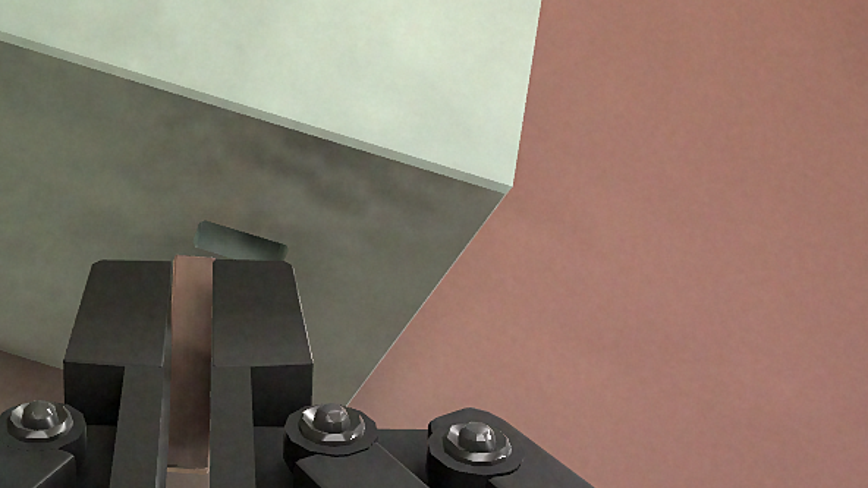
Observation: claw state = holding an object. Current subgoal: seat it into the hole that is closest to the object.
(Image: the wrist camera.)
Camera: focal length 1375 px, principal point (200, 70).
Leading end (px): (195, 258)
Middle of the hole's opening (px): (240, 246)
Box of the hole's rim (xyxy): [191, 218, 290, 272]
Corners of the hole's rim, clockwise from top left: (200, 218), (290, 246), (277, 272), (191, 246)
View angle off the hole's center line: 64 degrees
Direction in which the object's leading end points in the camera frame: [0.04, -0.81, 0.58]
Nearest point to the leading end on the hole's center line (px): (234, 268)
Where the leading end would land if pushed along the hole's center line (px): (201, 236)

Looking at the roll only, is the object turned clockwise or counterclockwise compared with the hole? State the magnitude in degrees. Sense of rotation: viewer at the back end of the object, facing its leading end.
2 degrees counterclockwise

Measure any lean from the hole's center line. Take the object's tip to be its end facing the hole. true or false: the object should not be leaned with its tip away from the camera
true

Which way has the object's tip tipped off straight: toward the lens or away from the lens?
Away from the lens, by 3°.

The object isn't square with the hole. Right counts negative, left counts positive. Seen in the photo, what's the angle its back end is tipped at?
-12°

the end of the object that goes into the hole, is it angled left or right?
left
